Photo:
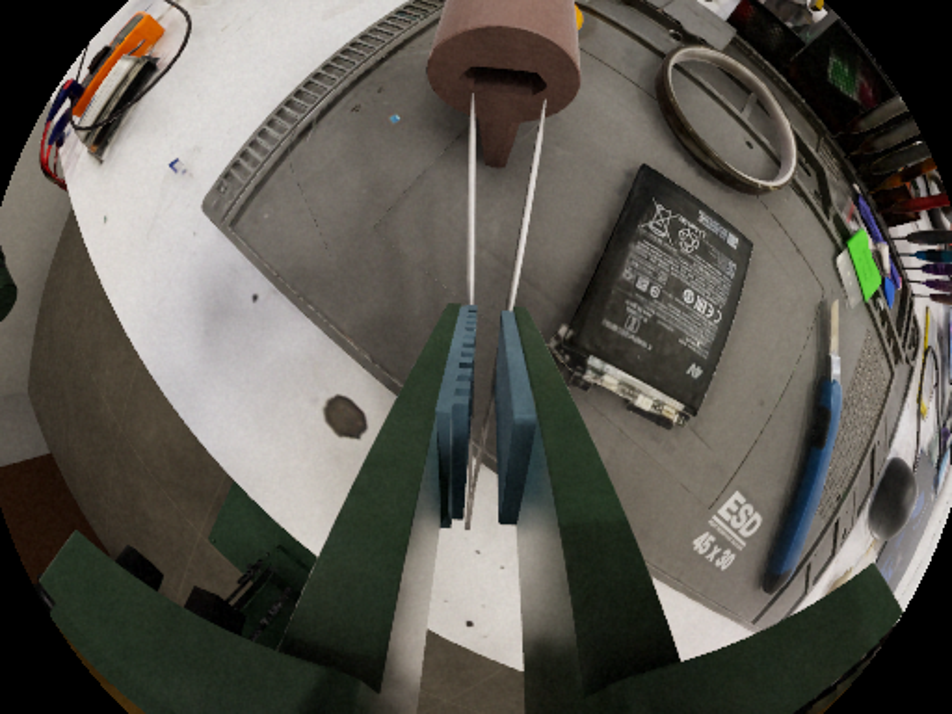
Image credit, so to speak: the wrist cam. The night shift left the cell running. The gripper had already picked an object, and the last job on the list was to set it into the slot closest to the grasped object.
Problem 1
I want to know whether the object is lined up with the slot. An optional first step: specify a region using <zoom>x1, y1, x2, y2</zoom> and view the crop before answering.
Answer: <zoom>370, 20, 750, 400</zoom>
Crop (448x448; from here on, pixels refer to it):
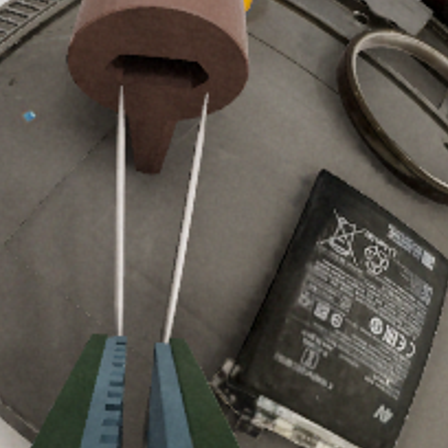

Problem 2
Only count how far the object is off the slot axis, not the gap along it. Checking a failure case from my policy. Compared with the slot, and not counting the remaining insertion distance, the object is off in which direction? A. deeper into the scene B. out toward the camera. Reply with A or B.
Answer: A

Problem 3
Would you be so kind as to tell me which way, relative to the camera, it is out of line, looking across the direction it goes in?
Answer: Away from the camera

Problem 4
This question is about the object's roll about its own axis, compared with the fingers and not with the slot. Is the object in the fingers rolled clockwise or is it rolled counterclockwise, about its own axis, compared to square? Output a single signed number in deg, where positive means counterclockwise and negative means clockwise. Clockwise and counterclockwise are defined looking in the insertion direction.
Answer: 0.7

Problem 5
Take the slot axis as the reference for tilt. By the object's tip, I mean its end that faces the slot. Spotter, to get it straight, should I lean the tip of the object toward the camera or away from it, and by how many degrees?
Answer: Away from the camera, 15.5°

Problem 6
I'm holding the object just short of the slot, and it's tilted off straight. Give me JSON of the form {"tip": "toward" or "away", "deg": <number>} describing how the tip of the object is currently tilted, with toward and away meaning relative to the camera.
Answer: {"tip": "toward", "deg": 15.5}

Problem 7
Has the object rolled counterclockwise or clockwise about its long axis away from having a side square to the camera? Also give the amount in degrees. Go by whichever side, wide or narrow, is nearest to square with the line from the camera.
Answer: Clockwise, 1.0°

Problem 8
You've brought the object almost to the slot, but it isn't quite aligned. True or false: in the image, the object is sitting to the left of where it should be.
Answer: False

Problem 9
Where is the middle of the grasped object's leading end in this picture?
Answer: (164, 89)

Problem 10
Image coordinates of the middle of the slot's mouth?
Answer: (157, 71)

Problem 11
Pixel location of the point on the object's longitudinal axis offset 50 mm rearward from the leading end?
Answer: (144, 304)

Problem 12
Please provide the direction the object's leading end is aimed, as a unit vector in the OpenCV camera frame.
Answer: [0.09, -0.95, -0.31]

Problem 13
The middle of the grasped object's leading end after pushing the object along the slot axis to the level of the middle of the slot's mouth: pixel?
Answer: (165, 79)
